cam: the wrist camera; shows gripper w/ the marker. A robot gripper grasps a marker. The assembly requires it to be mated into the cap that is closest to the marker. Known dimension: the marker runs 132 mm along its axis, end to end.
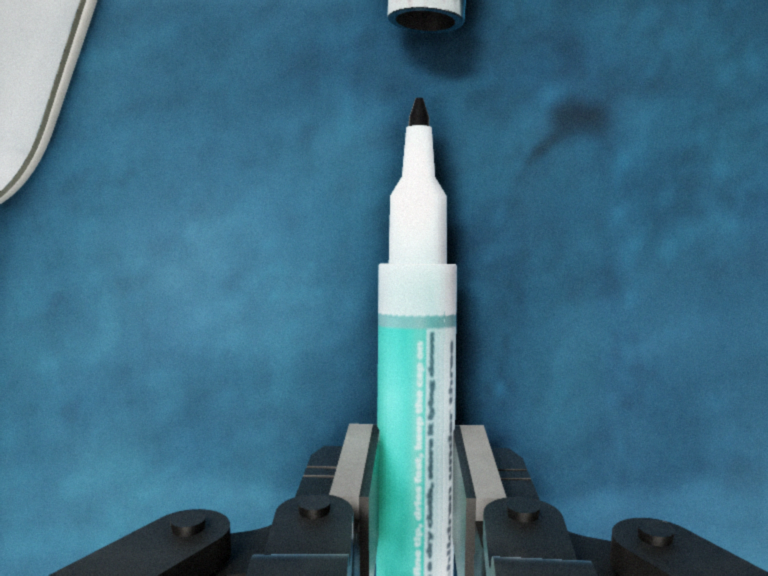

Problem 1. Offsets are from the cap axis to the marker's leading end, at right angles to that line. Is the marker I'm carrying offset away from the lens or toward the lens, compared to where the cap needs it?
It's offset toward the lens.
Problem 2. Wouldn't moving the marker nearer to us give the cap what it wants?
No
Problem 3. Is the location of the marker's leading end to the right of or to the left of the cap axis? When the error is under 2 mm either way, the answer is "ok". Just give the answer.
ok
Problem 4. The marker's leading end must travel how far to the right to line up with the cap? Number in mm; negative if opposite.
0
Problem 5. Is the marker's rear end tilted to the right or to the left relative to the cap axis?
Right
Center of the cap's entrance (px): (425, 21)
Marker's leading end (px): (419, 98)
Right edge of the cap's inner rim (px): (455, 22)
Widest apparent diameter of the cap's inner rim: 60 px
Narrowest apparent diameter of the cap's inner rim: 20 px
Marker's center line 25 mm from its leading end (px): (418, 220)
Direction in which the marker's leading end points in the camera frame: [0.01, -1.00, -0.03]
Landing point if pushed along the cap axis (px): (425, 17)
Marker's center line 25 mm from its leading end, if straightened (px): (410, 220)
